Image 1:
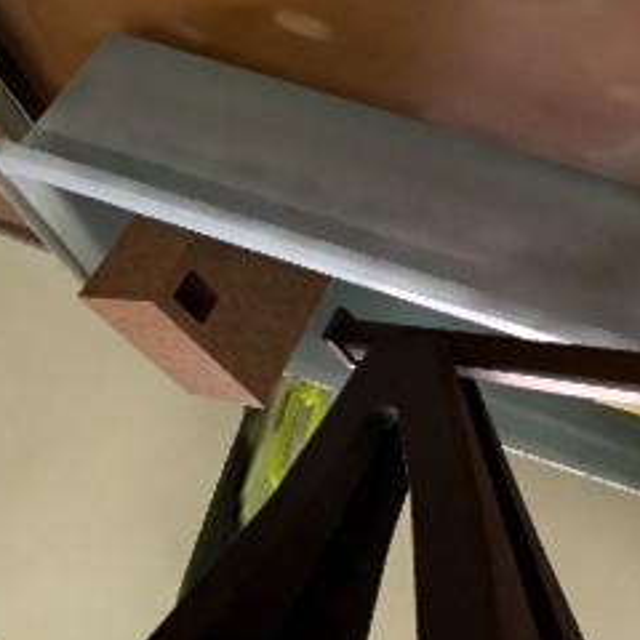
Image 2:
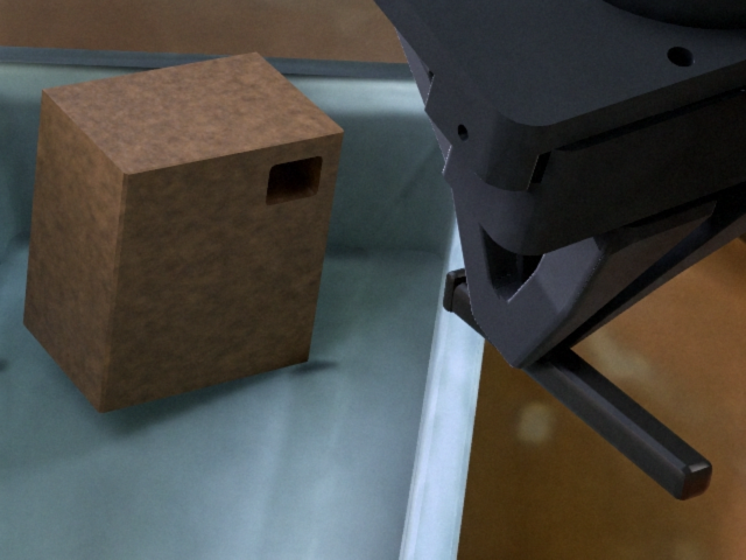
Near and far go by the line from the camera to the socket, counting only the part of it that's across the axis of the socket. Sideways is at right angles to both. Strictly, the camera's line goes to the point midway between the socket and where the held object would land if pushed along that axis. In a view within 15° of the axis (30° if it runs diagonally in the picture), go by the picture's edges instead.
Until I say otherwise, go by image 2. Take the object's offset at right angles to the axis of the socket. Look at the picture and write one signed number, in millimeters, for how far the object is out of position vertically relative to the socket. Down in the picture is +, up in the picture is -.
-8.1 mm
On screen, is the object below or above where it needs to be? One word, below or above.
above
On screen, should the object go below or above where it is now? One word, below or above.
below
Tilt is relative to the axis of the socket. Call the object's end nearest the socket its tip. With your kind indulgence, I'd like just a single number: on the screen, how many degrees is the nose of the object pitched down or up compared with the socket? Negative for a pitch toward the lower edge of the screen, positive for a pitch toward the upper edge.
-2.4°
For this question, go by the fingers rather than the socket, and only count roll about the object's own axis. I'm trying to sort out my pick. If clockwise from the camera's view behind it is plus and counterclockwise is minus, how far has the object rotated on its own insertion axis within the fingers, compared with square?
5.5°
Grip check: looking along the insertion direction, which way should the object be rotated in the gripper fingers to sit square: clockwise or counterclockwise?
Counterclockwise
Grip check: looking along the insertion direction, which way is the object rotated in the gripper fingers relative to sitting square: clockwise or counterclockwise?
Clockwise
